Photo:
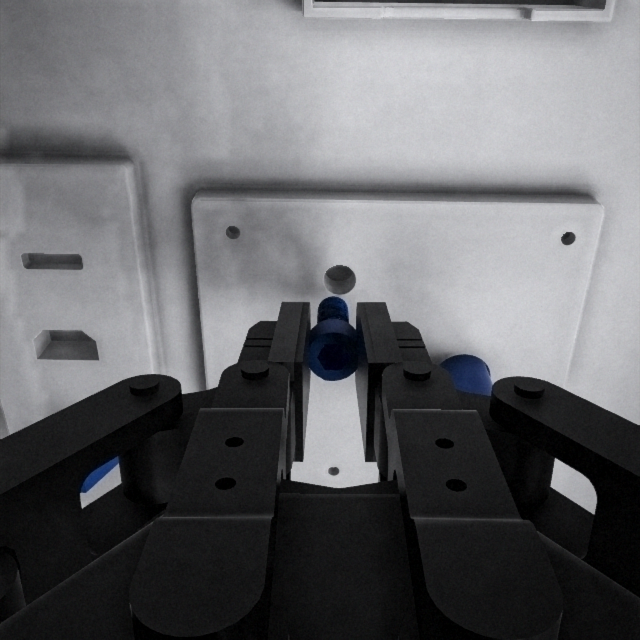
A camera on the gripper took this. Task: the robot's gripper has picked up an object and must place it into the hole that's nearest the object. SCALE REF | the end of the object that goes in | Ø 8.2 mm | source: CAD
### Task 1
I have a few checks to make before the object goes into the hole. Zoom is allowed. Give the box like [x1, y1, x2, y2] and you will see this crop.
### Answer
[250, 260, 390, 400]
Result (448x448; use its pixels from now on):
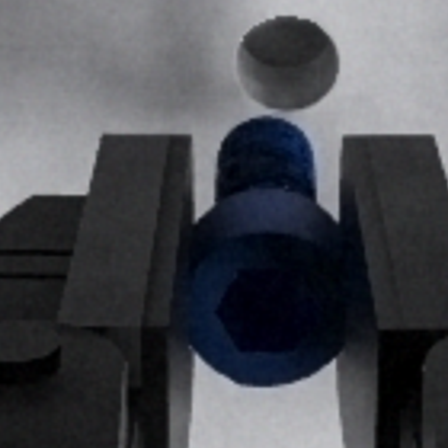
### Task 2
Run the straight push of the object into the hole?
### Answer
Not yet. Swing the object's tail end 5 degrees away from the camera, pivoting on its leading end. Move the object 2.0 mm right and 4.9 mm towards the camera. Then guide it straight in.
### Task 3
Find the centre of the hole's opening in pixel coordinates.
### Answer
[286, 64]
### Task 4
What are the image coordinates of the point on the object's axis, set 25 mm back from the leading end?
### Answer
[267, 291]
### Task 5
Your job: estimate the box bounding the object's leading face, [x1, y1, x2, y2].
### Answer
[216, 114, 314, 205]
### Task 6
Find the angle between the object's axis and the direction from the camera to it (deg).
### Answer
23 degrees
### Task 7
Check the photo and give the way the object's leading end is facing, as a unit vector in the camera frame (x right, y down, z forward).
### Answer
[0.01, -0.40, 0.92]
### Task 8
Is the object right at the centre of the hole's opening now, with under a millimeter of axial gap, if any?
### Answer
no
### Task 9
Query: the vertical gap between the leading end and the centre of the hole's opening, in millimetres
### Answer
8.6 mm
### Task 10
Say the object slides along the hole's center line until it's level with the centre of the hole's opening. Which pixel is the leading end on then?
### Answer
[265, 115]
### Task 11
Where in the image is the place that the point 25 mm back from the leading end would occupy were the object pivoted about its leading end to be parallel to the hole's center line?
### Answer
[266, 315]
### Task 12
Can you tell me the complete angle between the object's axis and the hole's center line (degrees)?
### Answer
5 degrees
